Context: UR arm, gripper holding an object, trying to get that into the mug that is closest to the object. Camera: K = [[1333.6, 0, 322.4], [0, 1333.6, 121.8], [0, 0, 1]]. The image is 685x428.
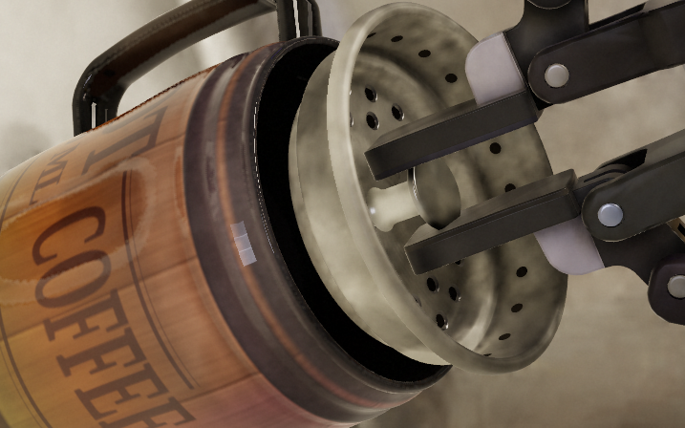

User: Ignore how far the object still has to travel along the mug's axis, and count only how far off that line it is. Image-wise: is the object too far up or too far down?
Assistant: Too far down

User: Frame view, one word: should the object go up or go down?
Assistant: up

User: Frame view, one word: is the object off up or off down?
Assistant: down

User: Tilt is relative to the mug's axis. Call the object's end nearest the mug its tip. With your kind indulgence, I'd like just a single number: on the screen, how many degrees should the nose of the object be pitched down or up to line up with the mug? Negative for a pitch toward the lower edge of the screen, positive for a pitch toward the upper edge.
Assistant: -2°

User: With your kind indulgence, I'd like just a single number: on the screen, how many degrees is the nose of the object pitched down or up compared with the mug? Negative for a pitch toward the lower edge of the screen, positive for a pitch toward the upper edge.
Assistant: +2°

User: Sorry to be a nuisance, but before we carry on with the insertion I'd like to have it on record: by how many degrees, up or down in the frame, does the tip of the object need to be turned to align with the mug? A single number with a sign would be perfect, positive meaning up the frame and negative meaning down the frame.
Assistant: -2°

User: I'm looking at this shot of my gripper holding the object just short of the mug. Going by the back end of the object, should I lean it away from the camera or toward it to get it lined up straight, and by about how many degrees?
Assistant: Away from the camera, 4°

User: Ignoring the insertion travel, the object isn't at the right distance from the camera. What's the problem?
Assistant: It's too close to the camera.
